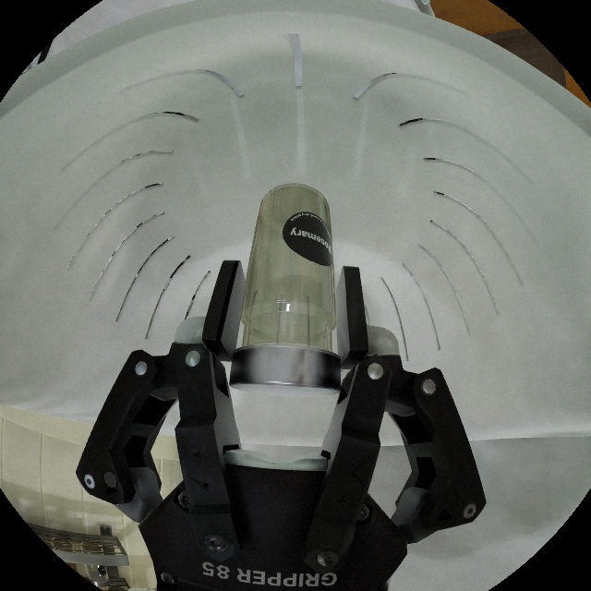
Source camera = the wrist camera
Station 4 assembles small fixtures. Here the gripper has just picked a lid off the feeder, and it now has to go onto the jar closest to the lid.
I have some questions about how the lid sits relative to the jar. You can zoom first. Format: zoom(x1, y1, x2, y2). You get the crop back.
zoom(190, 260, 360, 430)
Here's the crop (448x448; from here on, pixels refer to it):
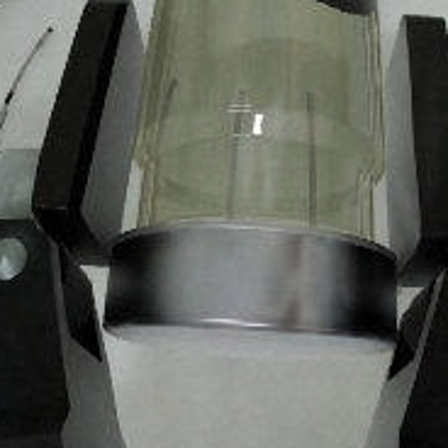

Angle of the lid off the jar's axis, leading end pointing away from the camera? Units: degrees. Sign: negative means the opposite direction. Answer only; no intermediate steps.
-1

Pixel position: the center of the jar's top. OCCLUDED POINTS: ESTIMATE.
(254, 250)

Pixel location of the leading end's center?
(254, 261)

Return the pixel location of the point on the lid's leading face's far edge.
(252, 287)

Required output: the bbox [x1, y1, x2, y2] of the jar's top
[134, 212, 375, 276]

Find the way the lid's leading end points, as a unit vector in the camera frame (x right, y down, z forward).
[0.04, -0.88, 0.48]

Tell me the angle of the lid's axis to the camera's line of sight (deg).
77°

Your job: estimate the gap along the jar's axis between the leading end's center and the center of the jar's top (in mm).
2.3 mm

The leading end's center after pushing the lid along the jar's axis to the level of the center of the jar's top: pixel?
(254, 246)
